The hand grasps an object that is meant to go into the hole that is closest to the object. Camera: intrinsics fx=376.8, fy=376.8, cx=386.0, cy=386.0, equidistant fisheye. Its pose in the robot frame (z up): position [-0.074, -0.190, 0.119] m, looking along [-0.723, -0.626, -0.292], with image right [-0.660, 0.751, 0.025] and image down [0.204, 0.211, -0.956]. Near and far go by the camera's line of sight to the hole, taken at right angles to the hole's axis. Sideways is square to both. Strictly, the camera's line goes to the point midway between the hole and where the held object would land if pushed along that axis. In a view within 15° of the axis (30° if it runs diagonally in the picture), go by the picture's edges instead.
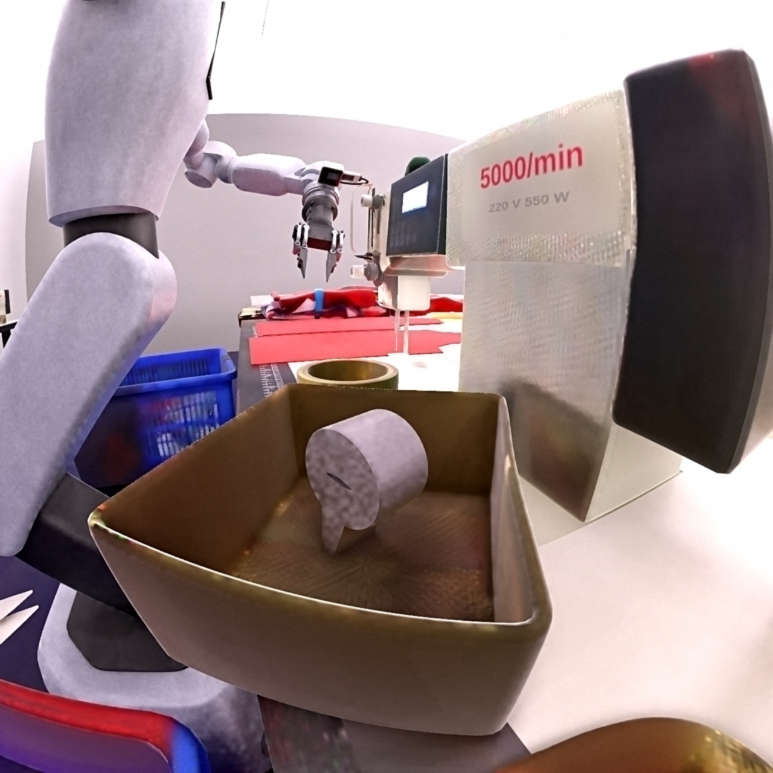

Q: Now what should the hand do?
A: Tilt the object's tail end 10° up in the image, pivoting on its leading end. Shift the object 0.25 cm down in the image and 0.26 cm towards the camera. Then guide it straight in.
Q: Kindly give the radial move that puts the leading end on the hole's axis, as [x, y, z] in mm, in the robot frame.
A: [0.0, 3.6, -0.3]
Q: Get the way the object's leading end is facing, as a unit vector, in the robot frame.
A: [-0.98, -0.12, 0.13]
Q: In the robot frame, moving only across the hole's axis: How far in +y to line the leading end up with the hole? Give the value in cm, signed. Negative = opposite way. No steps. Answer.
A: +0.36
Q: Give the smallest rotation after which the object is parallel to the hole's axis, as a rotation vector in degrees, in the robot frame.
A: [0, -8, -7]
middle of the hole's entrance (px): [338, 481]
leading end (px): [35, 598]
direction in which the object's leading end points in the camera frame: [0.56, -0.35, 0.75]
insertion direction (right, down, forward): [0.66, -0.20, 0.72]
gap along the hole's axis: 10.91 cm
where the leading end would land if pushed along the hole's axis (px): [332, 476]
